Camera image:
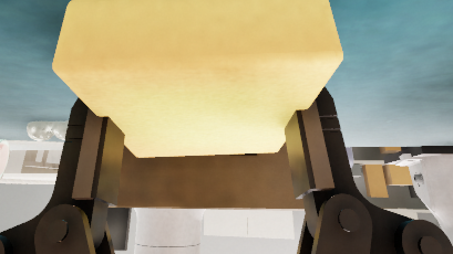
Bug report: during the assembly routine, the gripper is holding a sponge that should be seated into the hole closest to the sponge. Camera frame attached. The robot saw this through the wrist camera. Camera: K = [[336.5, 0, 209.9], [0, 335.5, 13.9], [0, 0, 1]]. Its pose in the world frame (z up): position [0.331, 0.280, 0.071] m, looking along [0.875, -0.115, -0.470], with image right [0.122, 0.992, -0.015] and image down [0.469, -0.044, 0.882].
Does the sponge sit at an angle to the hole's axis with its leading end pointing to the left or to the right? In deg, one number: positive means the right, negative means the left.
0

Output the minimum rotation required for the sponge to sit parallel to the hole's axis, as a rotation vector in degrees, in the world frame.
[0, 5, 0]

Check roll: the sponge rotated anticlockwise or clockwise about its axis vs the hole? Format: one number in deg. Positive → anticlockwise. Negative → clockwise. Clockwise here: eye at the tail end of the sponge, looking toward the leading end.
3

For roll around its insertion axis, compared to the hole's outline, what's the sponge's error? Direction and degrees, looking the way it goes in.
Counterclockwise 3°

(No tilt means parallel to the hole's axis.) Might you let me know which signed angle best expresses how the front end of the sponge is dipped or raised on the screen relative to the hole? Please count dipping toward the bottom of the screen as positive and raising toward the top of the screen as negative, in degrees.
+5°

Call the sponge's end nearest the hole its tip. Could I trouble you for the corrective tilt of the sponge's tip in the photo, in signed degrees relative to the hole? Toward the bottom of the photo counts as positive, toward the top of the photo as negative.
-5°

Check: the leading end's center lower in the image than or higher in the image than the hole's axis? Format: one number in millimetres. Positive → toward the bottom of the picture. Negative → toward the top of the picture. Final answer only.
5.6

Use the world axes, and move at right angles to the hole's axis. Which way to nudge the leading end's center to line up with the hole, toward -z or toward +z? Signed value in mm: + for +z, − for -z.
-5.5

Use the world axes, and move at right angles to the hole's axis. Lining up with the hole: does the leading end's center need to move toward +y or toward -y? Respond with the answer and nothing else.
-y

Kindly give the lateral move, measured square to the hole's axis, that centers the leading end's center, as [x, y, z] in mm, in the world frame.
[-0.6, -6.3, -5.5]

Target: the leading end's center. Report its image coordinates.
[206, 133]

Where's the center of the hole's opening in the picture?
[197, 131]

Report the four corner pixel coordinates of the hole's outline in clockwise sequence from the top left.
[137, 109], [260, 109], [262, 155], [132, 153]

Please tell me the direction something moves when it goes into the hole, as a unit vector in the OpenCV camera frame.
[0.03, 0.47, 0.88]

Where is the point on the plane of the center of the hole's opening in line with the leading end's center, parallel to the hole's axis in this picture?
[208, 141]
